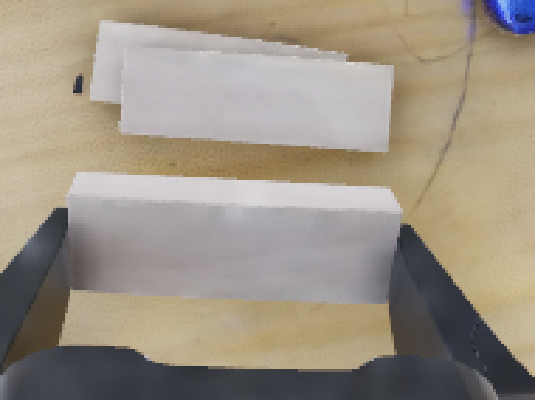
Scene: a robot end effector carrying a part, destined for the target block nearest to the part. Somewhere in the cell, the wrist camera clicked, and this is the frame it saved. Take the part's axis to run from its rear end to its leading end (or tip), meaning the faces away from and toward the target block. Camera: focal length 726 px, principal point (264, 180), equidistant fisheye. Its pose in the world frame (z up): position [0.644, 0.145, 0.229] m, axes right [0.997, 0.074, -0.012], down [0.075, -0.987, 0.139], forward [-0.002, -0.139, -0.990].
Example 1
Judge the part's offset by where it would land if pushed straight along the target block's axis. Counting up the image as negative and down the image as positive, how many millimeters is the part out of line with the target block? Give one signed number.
+30.1 mm

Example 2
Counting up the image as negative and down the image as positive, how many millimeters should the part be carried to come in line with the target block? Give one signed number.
-30.1 mm

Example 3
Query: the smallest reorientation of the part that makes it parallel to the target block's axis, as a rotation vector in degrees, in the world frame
[-15, -5, 0]

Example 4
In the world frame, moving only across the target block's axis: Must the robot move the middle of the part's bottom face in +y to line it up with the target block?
Yes

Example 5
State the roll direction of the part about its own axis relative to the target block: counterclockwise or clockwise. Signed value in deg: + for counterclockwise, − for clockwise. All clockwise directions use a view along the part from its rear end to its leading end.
0

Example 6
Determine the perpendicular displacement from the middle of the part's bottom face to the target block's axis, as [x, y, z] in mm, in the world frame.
[3.0, 30.4, 0.0]

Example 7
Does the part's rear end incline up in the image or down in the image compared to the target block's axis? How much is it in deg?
Down, 15°

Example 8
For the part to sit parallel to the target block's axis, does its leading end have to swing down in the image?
Yes

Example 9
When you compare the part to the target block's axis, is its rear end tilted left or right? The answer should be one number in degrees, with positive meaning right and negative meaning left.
+4

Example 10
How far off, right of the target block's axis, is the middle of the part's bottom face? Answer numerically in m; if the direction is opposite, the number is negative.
-0.0053

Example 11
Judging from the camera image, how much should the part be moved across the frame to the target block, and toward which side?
5.3 mm toward the right

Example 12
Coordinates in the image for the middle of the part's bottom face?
(232, 225)

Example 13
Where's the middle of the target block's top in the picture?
(256, 98)

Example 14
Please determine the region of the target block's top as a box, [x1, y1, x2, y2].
[118, 45, 396, 154]

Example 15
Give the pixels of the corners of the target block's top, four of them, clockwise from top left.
(123, 45), (396, 64), (388, 154), (118, 134)

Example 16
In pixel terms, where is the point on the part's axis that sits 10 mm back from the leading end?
(232, 245)

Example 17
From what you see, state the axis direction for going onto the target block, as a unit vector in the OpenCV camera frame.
[0.01, -0.14, 0.99]

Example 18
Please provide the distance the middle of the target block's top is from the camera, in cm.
20.0 cm

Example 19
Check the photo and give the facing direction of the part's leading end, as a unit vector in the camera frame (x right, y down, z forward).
[-0.05, -0.39, 0.92]

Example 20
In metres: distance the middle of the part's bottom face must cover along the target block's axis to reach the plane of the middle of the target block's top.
Unclear when looking along the axis: probably 0.0090 to 0.0300 m. A look from the side would settle it.

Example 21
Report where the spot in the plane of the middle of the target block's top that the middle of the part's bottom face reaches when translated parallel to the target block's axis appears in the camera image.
(237, 206)
